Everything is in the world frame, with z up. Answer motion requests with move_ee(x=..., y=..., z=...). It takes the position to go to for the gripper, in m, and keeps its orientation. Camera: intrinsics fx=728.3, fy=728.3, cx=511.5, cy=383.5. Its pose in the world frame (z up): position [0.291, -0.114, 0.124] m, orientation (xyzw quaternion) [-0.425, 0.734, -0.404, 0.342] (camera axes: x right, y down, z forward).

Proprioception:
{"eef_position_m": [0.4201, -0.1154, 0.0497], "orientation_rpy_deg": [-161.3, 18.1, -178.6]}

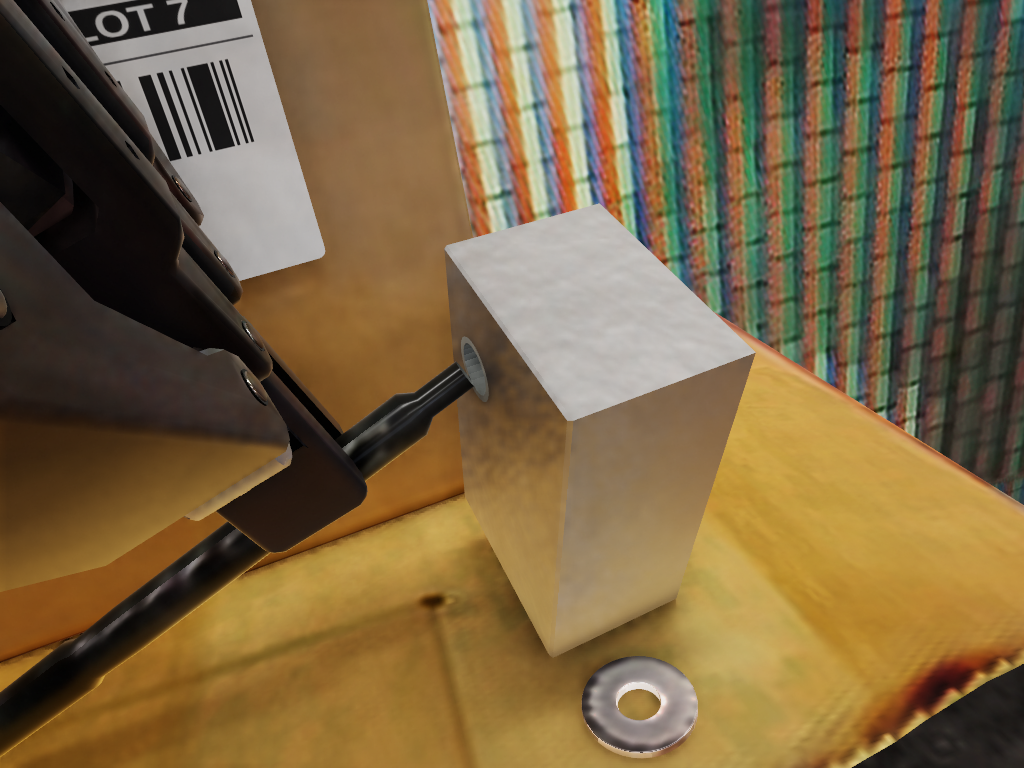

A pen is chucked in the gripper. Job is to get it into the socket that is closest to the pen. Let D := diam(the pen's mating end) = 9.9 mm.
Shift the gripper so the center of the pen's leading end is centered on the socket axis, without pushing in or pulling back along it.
move_ee(x=0.4200, y=-0.1154, z=0.0500)
